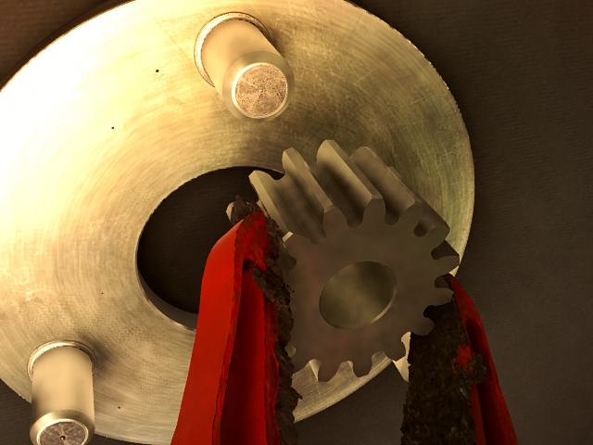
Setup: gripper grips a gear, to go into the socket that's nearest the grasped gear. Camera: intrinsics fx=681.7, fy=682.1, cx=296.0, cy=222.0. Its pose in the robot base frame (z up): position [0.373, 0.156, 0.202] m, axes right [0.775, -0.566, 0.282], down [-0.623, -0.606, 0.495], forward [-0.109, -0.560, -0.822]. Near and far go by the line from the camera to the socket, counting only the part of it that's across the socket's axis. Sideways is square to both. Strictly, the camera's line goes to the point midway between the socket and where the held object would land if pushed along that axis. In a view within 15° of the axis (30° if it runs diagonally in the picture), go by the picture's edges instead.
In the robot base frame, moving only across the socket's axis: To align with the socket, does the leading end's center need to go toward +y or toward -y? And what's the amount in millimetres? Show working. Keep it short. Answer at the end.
Move to the right ≈ -19.6 mm, along [0.96, -0.27, 0.00]
Move away from the viewer ≈ 15.1 mm, along [-0.27, -0.96, 0.00]
y: -19.6 × -0.27 + 15.1 × -0.96 = -9.2 mm
Final answer: -y, 9.2 mm
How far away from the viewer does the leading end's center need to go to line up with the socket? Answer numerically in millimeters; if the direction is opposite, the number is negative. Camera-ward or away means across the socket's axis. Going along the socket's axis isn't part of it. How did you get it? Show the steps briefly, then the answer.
Leading end at [316, 229], socket at [236, 255]
Gap along the axis ≈ 25.8 mm
Pushed straight in, it lands at [284, 177]
Its miss has a component of 49.8 px toward the viewer
Scale that way ≈ 3.3 px/mm
Offset = 49.8 / 3.3 = 15.1 mm
Final answer: +15.1
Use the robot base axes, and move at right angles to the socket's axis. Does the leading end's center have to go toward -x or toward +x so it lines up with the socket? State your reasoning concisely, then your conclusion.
Move to the right ≈ -19.6 mm, along [0.96, -0.27, 0.00]
Move away from the viewer ≈ 15.1 mm, along [-0.27, -0.96, 0.00]
x: -19.6 × 0.96 + 15.1 × -0.27 = -22.9 mm
Final answer: -x
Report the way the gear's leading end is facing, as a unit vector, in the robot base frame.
[-0.01, 0.00, -1.00]
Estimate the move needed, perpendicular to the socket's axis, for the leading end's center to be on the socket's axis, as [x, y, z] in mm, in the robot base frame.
[-23.0, -9.3, 0.0]
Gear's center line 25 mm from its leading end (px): [358, 295]
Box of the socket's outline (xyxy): [137, 167, 328, 333]
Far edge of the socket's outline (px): [271, 321]
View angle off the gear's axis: 36 deg
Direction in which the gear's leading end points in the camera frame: [-0.29, -0.49, 0.82]
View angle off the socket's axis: 35 deg
